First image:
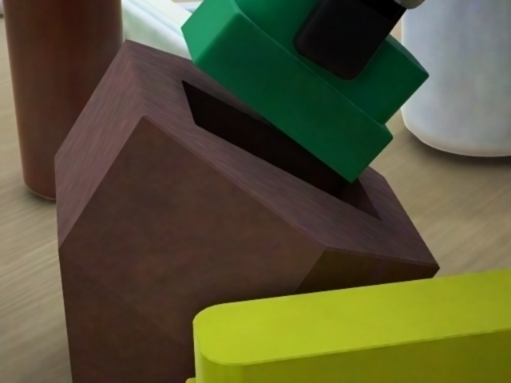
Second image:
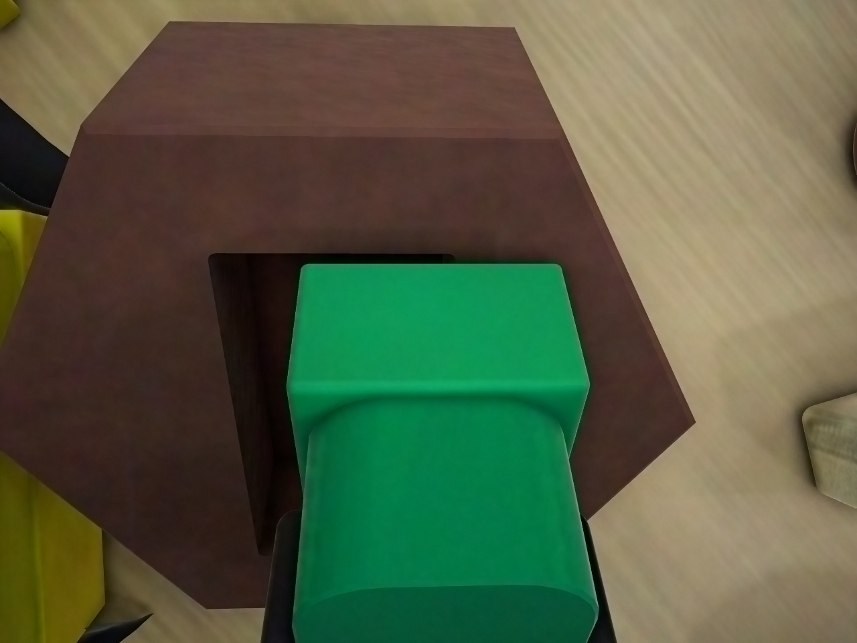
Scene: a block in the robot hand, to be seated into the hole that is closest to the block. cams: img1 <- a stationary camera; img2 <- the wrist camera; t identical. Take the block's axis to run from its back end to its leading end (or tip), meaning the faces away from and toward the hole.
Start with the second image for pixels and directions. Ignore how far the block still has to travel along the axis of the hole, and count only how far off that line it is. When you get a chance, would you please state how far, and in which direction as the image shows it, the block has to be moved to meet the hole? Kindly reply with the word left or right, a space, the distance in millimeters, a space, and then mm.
left 12.6 mm
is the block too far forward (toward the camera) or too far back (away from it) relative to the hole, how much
too far forward, 7.0 mm
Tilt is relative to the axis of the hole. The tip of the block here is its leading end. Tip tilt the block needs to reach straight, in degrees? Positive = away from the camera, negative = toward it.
+8°
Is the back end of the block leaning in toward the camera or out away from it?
away
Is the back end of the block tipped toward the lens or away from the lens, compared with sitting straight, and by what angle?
Away from the lens, 8°
